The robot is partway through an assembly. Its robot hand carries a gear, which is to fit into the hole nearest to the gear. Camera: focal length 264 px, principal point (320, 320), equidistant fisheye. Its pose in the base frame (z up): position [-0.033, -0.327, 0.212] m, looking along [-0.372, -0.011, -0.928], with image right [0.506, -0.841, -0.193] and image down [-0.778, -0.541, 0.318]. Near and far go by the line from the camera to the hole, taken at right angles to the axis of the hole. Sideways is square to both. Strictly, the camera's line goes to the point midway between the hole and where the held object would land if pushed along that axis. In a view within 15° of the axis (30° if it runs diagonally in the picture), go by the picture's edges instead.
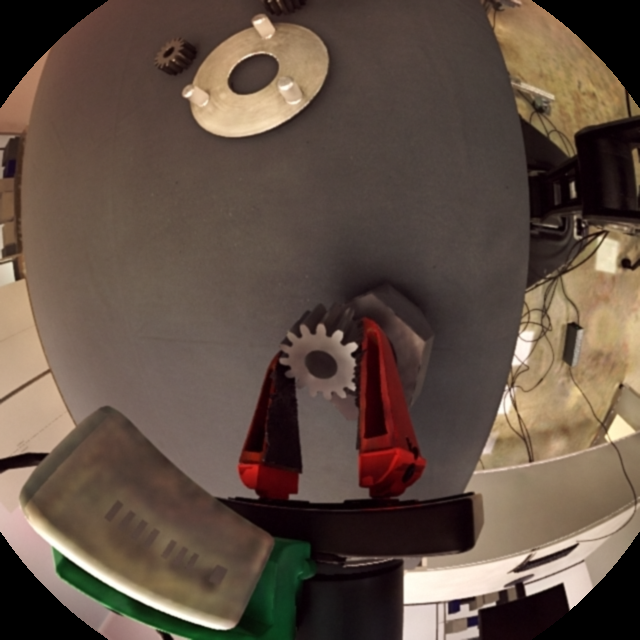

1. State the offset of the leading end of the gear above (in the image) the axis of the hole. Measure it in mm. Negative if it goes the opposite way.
16
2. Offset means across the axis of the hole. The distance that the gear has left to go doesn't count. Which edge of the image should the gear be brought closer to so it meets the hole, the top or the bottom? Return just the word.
bottom
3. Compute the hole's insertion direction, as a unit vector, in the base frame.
[0.00, -0.43, -0.90]
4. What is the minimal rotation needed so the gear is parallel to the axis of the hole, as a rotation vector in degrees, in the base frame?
[-23, 8, -4]
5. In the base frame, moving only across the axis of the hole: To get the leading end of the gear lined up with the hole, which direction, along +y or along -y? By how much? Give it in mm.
14 mm -y
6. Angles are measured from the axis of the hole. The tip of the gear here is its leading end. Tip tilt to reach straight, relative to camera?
5° toward the camera.
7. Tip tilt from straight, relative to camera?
5° away from the camera.
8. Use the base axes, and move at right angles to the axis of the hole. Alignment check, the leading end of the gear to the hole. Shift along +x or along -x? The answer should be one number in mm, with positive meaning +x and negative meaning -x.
-5
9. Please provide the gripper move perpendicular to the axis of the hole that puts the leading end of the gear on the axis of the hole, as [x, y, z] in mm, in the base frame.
[-4.8, -14.4, 6.9]
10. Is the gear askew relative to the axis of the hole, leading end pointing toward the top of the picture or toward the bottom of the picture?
up
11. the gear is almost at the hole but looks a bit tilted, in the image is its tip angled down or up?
its tip is angled up.
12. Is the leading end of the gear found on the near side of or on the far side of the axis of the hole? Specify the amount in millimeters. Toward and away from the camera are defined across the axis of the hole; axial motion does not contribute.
4 mm to the far side
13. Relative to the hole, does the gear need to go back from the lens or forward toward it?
Forward toward the lens, 4 mm.
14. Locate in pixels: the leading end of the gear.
(334, 339)
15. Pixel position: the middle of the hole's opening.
(359, 361)
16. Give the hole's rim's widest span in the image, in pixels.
77
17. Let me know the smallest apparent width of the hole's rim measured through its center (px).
69
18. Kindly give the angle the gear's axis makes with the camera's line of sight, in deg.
32
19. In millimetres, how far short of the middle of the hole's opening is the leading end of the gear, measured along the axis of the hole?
12 mm
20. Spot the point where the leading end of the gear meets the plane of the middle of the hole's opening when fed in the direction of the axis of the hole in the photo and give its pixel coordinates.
(344, 336)
